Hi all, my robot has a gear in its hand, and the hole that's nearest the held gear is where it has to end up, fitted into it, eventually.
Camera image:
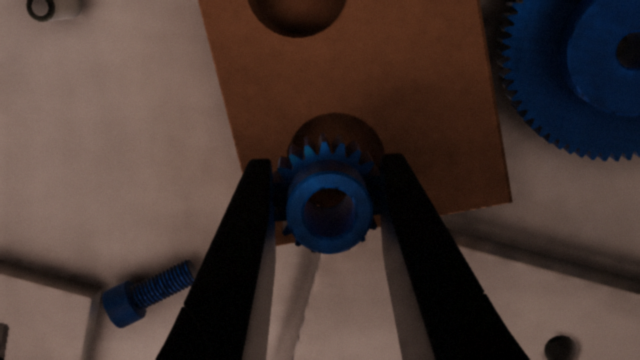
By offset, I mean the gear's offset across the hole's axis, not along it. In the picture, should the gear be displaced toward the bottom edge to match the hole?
Yes
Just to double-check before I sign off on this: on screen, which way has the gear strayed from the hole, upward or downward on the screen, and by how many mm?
Upward, 2.7 mm
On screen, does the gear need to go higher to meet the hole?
No
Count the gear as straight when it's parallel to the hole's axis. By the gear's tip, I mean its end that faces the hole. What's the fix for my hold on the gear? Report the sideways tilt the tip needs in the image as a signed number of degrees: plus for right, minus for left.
6°
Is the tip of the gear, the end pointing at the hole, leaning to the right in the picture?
No
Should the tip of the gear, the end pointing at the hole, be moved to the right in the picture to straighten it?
Yes
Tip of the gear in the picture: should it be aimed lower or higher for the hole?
higher
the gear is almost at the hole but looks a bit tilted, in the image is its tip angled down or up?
its tip is angled down.
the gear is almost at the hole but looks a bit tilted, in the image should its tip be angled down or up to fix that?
its tip should be angled up.
